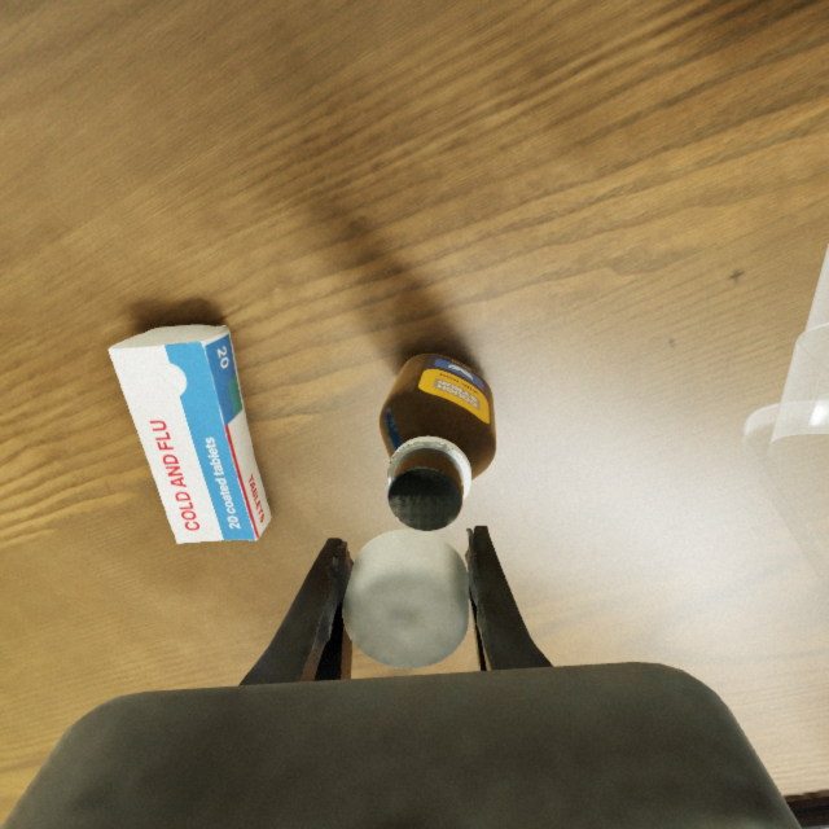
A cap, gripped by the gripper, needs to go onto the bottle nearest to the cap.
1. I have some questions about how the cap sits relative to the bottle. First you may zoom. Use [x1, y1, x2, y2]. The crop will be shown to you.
[300, 400, 590, 690]
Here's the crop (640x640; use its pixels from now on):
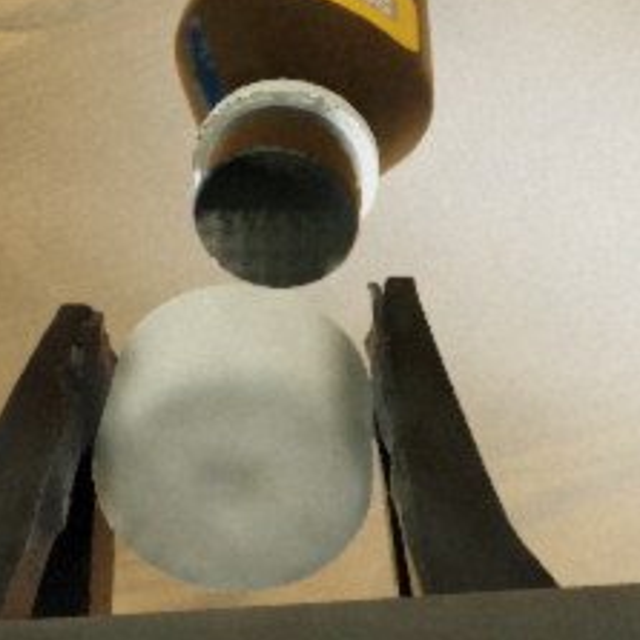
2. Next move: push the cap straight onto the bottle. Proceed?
No. Tilt the cap's back end 2.3° left and 5.5° to the far side, pivoting on its leading end. Then guide it straight on.
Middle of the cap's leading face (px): [241, 396]
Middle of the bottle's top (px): [274, 221]
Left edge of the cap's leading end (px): [115, 372]
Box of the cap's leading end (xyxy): [115, 283, 371, 501]
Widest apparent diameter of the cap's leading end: 258 px
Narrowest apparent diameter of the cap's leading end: 216 px
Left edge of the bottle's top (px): [191, 204]
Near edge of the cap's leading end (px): [263, 285]
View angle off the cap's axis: 36.3°
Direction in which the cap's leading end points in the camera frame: [0.07, -0.31, 0.95]
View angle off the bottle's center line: 33.1°
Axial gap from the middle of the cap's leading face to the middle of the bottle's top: 38 mm
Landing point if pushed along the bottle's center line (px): [275, 223]
